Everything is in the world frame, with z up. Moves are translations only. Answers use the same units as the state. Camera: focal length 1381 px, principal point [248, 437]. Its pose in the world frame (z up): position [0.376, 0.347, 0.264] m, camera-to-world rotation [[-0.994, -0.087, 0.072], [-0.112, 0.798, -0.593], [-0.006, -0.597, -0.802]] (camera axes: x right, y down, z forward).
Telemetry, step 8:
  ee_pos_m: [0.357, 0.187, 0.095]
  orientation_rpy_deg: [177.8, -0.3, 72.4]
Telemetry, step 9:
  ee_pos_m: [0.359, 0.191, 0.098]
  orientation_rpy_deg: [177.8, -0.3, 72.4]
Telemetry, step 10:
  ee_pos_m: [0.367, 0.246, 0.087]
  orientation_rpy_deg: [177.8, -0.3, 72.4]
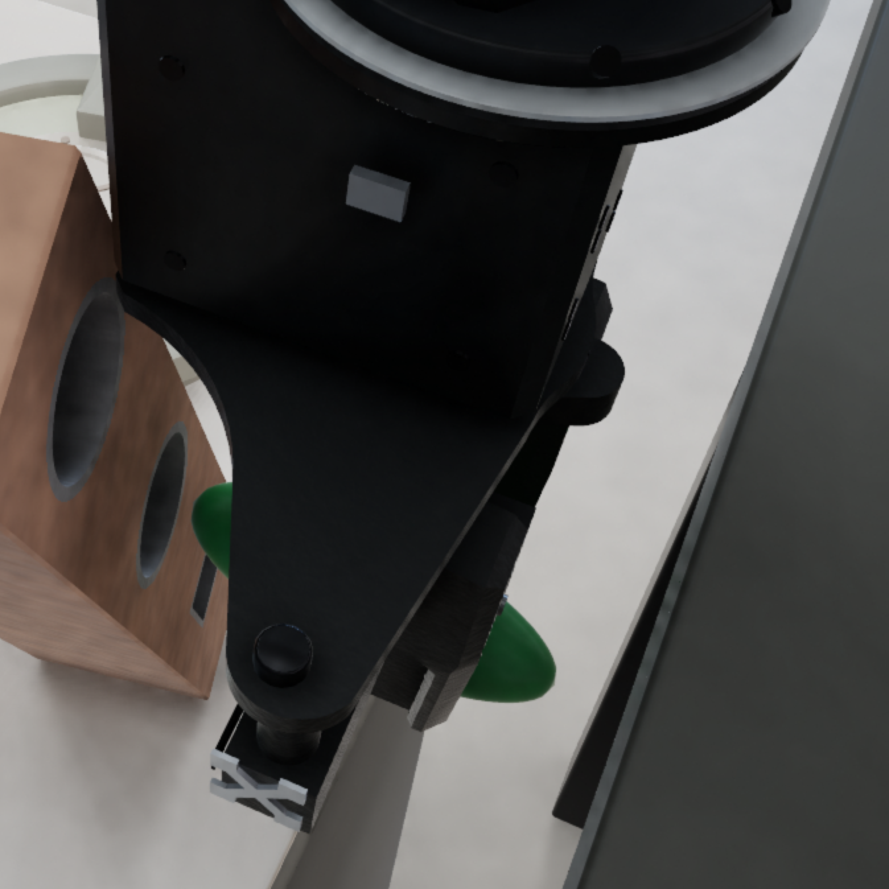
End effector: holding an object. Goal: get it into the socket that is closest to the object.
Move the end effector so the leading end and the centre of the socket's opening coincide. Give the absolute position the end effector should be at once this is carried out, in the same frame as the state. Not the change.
[0.372, 0.246, 0.086]
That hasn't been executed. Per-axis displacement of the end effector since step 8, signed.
[0.010, 0.059, -0.008]
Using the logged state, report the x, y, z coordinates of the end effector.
[0.367, 0.246, 0.087]
